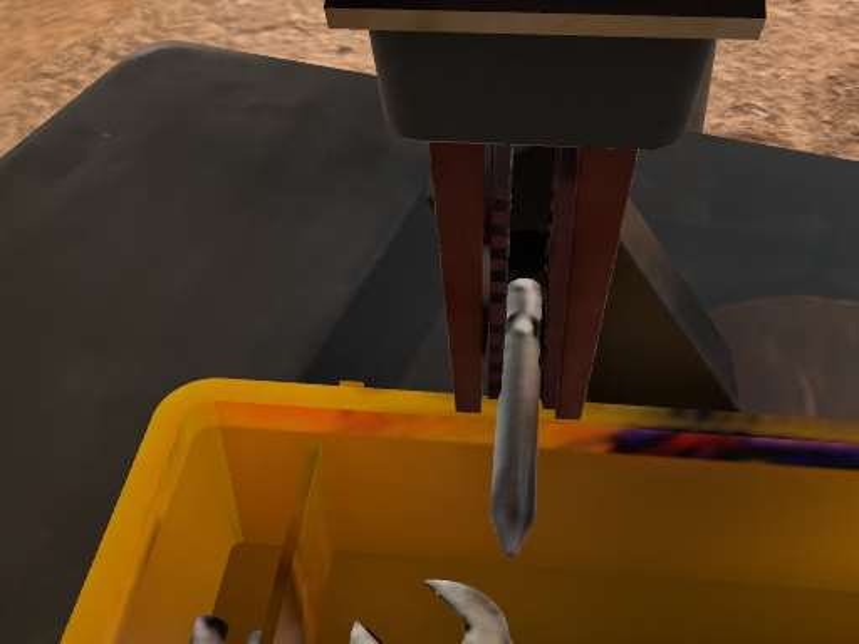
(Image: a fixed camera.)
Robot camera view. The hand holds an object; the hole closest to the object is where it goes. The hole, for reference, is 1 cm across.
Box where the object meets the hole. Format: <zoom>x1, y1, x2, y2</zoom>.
<zoom>390, 190, 650, 450</zoom>
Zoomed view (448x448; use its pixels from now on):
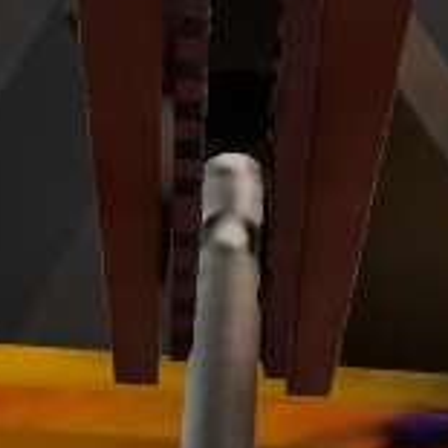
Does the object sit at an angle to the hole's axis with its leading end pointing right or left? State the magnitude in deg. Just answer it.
0°
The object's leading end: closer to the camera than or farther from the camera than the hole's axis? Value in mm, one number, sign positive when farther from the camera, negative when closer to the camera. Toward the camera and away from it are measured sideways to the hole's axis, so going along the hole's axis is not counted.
4.2
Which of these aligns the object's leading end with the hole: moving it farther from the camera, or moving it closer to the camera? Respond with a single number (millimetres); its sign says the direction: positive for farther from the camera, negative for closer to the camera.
-4.2
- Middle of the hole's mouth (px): [236, 108]
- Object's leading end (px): [232, 174]
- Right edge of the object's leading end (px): [264, 176]
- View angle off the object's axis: 41°
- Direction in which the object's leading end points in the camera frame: [0.10, -0.68, 0.72]
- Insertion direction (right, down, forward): [0.10, -0.68, 0.73]
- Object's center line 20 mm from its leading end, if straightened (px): [226, 319]
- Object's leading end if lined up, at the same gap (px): [235, 142]
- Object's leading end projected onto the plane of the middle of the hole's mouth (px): [234, 141]
